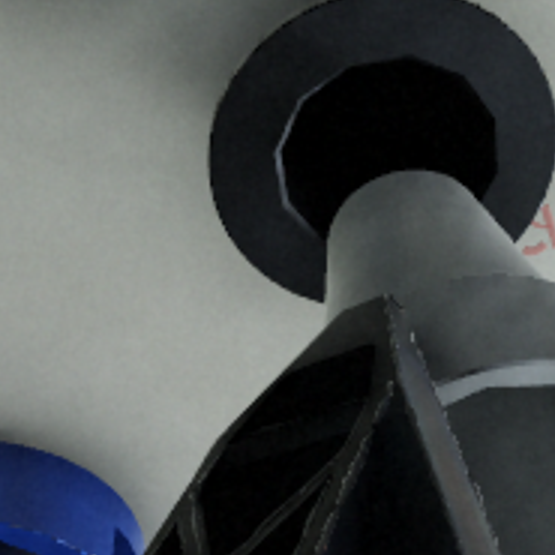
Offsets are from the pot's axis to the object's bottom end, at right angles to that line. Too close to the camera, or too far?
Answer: Too far.
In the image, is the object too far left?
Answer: Yes
